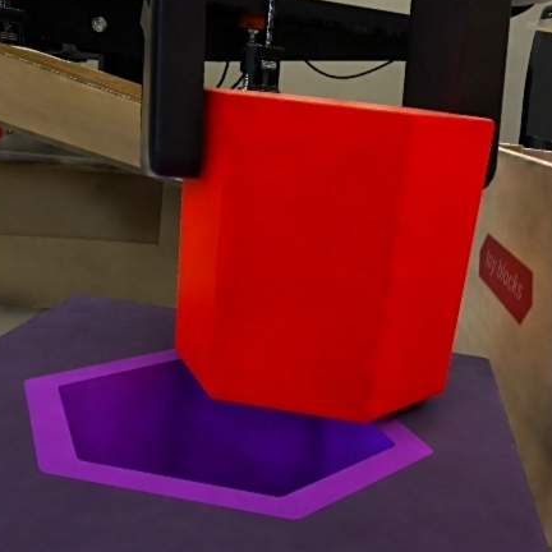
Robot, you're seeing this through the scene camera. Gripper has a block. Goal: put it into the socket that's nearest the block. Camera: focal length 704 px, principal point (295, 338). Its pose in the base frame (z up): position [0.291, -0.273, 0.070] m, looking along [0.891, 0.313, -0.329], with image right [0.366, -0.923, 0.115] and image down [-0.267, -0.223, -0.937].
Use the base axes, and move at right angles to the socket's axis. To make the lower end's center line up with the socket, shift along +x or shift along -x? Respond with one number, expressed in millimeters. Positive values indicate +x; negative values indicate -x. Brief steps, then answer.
Move right ≈ -11.3 mm, along [0.36, -0.93, 0.00]
Move farther from the camera ≈ -13.0 mm, along [0.93, 0.36, 0.00]
x: -11.3 × 0.36 + -13.0 × 0.93 = -16.2 mm
So: -16.2
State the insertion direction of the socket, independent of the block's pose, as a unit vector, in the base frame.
[0.00, 0.00, -1.00]
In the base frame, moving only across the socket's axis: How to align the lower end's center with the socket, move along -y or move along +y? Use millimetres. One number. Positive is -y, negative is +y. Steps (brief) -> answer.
Move right ≈ -11.3 mm, along [0.36, -0.93, 0.00]
Move farther from the camera ≈ -13.0 mm, along [0.93, 0.36, 0.00]
y: -11.3 × -0.93 + -13.0 × 0.36 = 5.8 mm
So: -5.8
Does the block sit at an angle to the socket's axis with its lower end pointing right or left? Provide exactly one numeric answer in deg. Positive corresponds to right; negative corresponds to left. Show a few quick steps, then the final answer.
Lower end at (306, 372)
30 mm back along its center line: (329, 174)
If it were straight, that would be at (332, 174)
The difference has a component of 2.7 px left
At about 7.16 px/mm, that's 2.7 / 7.16 = 0.4 mm
Its top leans asin(0.4 / 30) = 1° that way, so its lower end points right
So: 1
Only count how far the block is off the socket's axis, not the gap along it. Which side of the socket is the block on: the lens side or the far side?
the far side
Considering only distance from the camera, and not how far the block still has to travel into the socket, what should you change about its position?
Move it closer to the camera
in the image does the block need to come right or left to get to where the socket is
left
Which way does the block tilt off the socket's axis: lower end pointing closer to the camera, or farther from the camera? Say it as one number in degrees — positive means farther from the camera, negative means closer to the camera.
1
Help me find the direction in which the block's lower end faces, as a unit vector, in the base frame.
[0.02, -0.01, -1.00]
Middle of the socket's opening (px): (222, 414)
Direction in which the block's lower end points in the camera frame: [-0.10, 0.93, 0.34]
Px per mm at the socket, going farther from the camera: 3.2
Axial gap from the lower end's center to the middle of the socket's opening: 2.4 mm
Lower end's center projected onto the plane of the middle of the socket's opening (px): (304, 386)
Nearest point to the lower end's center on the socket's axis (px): (224, 399)
